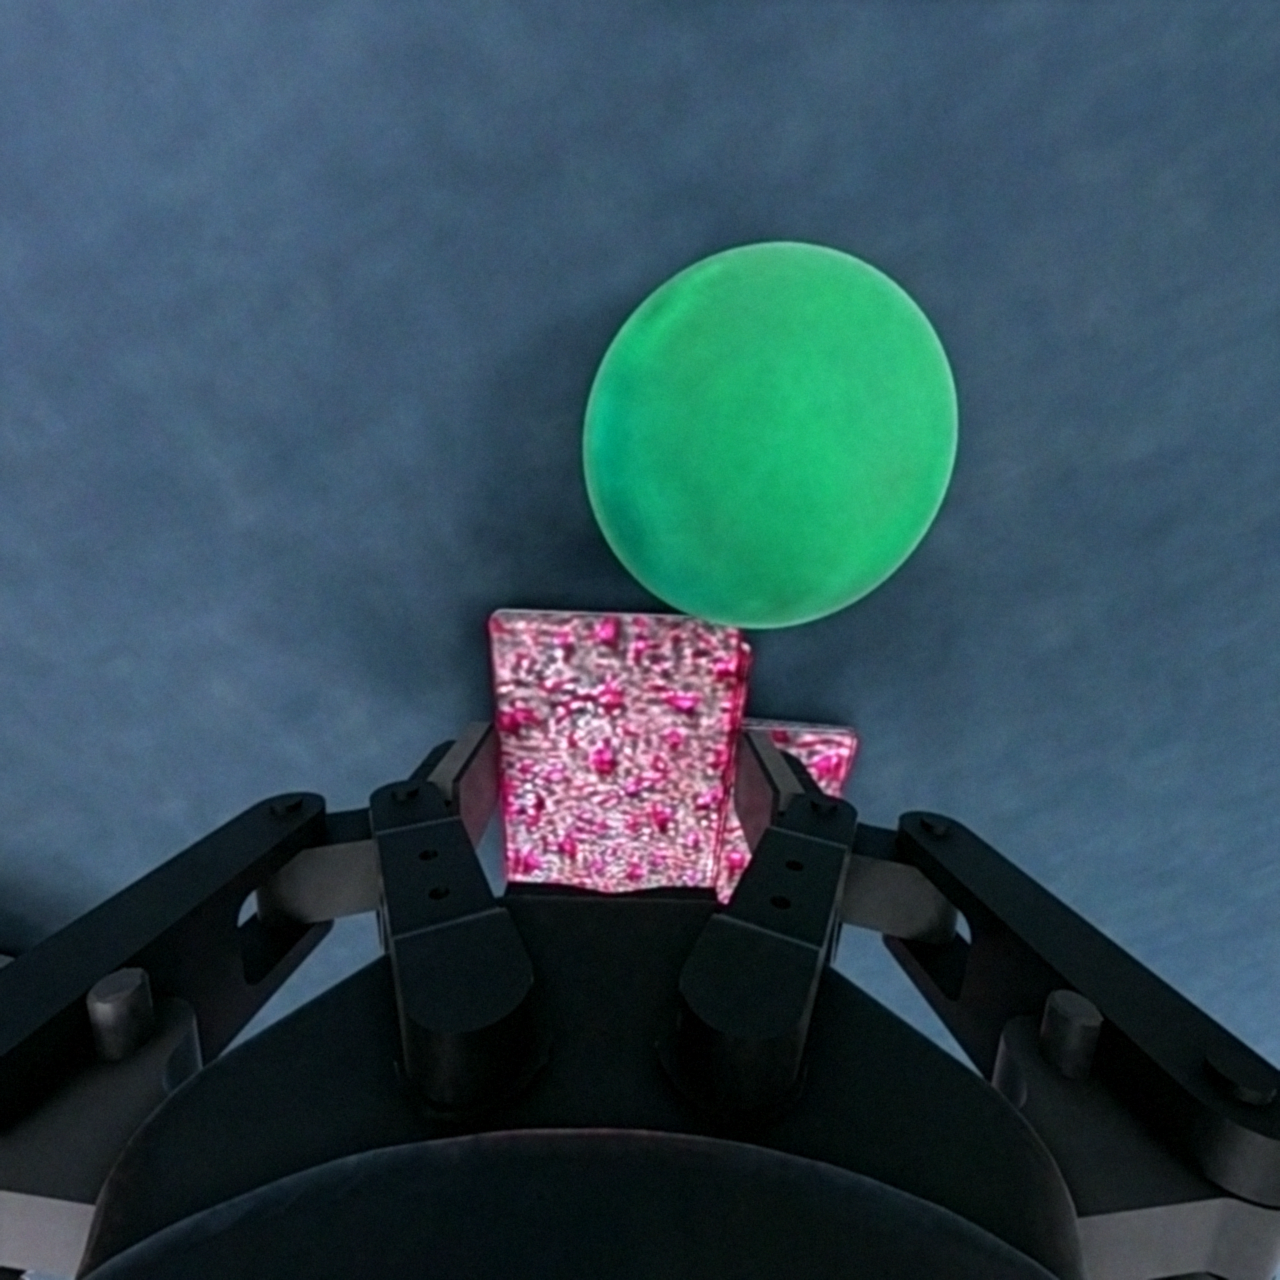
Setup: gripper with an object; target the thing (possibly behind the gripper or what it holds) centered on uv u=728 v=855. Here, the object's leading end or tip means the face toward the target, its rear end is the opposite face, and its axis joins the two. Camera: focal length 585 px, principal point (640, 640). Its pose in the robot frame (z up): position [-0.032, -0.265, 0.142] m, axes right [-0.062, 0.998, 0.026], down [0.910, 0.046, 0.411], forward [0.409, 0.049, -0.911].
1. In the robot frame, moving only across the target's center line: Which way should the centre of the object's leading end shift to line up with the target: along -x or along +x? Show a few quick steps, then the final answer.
Move right ≈ 27.6 mm, along [-0.18, 0.98, 0.00]
Move to the far side ≈ 32.8 mm, along [0.98, 0.18, 0.00]
x: 27.6 × -0.18 + 32.8 × 0.98 = 27.2 mm
Answer: +x
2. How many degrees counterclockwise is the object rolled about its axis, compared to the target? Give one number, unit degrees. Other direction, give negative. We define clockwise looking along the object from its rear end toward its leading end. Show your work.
Across its leading end, its midline runs from (511, 776) to (731, 785)
Matched to the target, that would run from (511, 776) to (731, 786)
So it's rolled about 0°
Answer: 0
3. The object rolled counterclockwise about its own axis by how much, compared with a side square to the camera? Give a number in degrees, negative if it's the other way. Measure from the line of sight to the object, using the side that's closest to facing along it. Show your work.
Across its leading end, its midline runs from (511, 776) to (731, 785)
Square to the camera, that would run from (511, 778) to (732, 783)
So it's rolled about 1° clockwise
Answer: -1
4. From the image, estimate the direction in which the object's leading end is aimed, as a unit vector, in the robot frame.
[0.00, 0.02, -1.00]
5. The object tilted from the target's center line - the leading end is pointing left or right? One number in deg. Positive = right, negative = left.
+1
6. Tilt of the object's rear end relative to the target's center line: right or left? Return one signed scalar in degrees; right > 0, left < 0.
-1
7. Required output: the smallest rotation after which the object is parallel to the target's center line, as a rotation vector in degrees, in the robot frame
[-1, 0, 0]
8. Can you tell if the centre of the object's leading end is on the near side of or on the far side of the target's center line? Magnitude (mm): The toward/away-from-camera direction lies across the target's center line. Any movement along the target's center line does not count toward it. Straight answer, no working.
32.8 mm to the near side
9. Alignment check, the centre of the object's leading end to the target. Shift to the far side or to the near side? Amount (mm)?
32.8 mm to the far side
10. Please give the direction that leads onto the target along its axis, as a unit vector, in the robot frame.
[0.00, 0.00, -1.00]
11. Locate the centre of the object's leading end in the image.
(622, 781)
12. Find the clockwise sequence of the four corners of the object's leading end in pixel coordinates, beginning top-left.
(505, 627), (753, 639), (713, 901), (515, 894)
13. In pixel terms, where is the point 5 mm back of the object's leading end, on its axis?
(622, 793)
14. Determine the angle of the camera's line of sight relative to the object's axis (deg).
38
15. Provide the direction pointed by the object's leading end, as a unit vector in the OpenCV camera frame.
[-0.01, -0.41, 0.91]
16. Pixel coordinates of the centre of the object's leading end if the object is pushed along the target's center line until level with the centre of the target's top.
(622, 777)
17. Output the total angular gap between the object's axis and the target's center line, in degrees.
1
